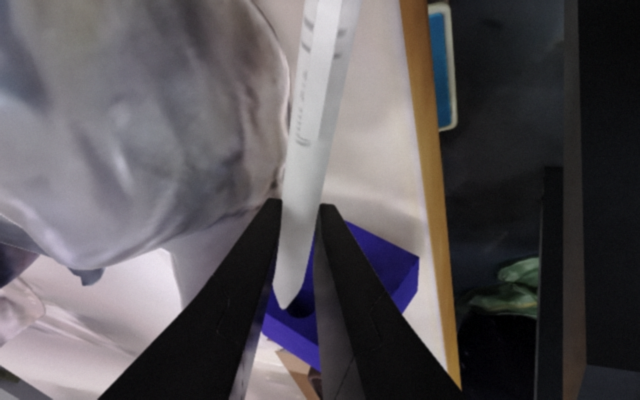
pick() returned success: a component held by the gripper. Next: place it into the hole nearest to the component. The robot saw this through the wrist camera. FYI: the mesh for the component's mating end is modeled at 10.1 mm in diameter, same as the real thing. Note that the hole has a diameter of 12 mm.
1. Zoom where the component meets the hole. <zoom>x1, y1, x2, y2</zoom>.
<zoom>210, 250, 340, 380</zoom>
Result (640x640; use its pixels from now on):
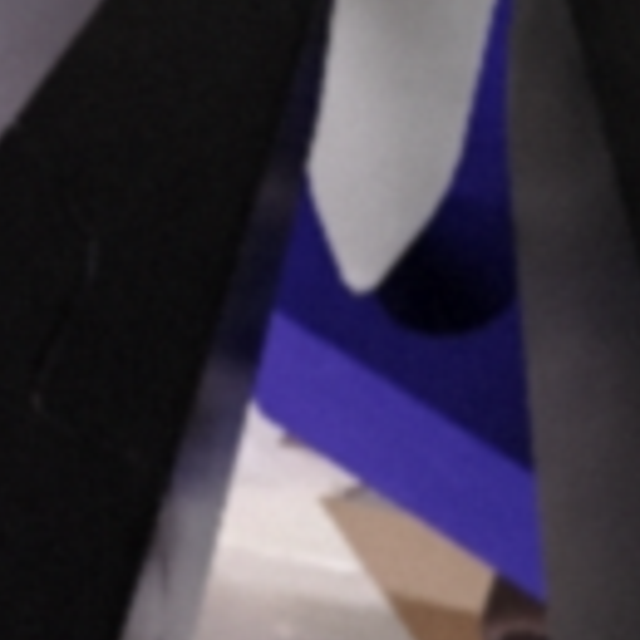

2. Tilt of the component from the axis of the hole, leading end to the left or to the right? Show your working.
Leading end at (358, 293)
30 mm back along its center line: (394, 75)
If it were straight, that would be at (282, 64)
The difference has a component of 103.9 px to the right
At about 15.93 px/mm, that's 103.9 / 15.93 = 6.5 mm
Its tail end leans asin(6.5 / 30) = 13° that way, so its leading end points to the left
So: left

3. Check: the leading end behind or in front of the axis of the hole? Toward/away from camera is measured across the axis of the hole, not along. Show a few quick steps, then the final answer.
Leading end at (358, 293), hole at (448, 264)
Gap along the axis ≈ 8.3 mm
Pushed straight in, it lands at (376, 346)
Its miss has a component of 56.2 px toward the viewer
Scale that way ≈ 11.81 px/mm
Offset = 56.2 / 11.81 = 4.8 mm
So: in front

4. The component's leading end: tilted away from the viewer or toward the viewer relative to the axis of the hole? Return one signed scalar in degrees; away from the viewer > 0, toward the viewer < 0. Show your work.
Leading end at (358, 293)
30 mm back along its center line: (394, 75)
If it were straight, that would be at (282, 64)
The difference has a component of 36.0 px toward the viewer
At about 13.09 px/mm, that's 36.0 / 13.09 = 2.8 mm
Its tail end leans asin(2.8 / 30) = 5° that way, so its leading end points away from the viewer
So: 5
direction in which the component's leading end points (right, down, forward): [-0.13, 0.62, 0.78]
